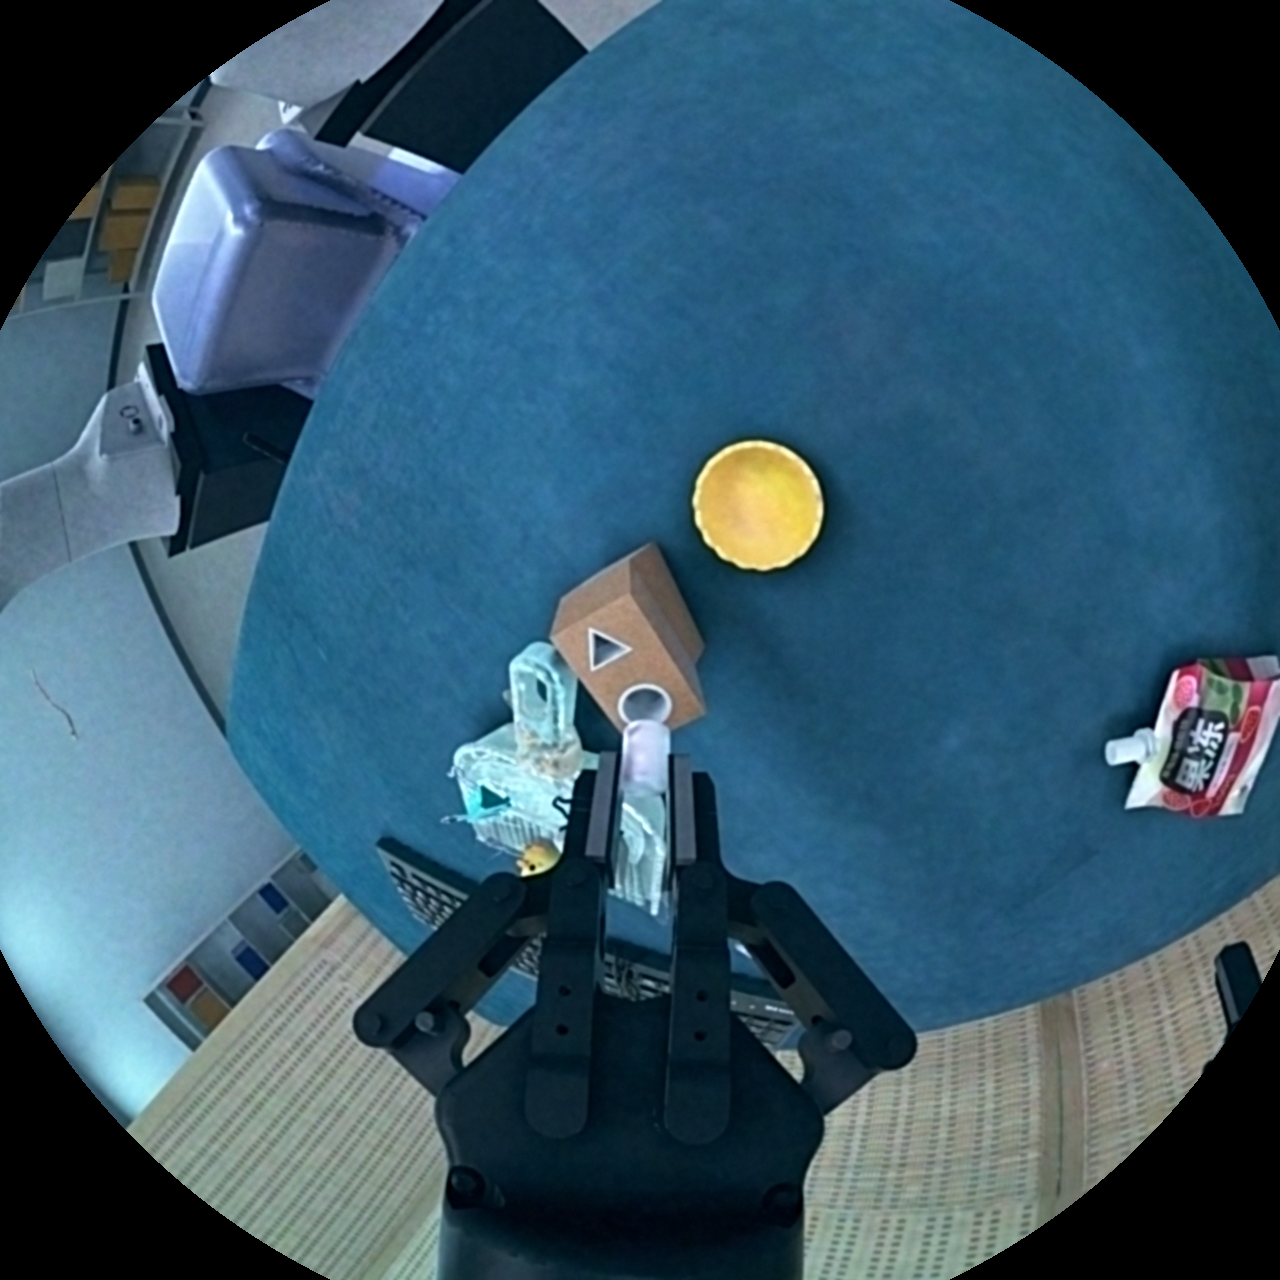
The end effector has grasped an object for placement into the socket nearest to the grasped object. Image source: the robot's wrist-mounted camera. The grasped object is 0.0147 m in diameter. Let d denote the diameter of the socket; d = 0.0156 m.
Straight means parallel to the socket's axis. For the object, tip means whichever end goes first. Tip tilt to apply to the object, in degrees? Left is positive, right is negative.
+6°
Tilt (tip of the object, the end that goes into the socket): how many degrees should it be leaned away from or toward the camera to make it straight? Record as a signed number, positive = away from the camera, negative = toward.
22°
